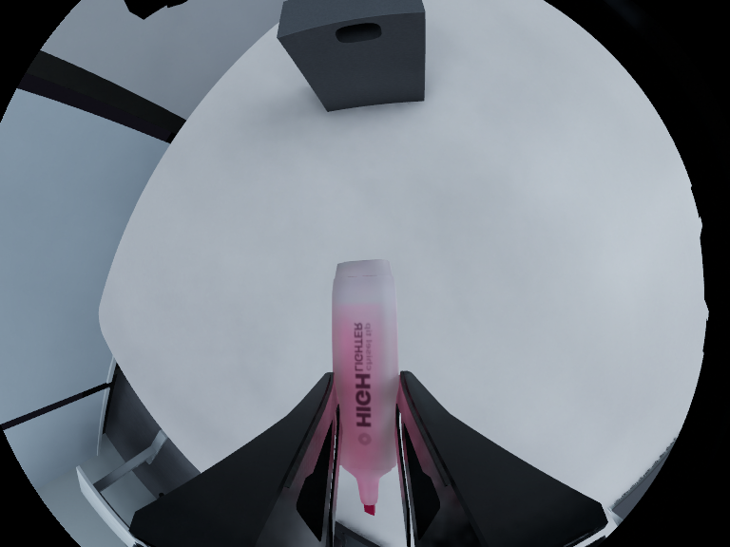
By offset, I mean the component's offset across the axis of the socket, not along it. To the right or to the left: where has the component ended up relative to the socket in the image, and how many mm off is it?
To the left, 3 mm

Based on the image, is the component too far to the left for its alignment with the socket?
Yes

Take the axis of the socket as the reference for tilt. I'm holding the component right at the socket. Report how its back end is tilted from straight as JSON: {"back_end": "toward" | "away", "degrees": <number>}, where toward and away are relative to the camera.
{"back_end": "toward", "degrees": 13}

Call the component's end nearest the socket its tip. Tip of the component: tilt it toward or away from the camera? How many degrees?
Toward, 13°

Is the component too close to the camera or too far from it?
Too close
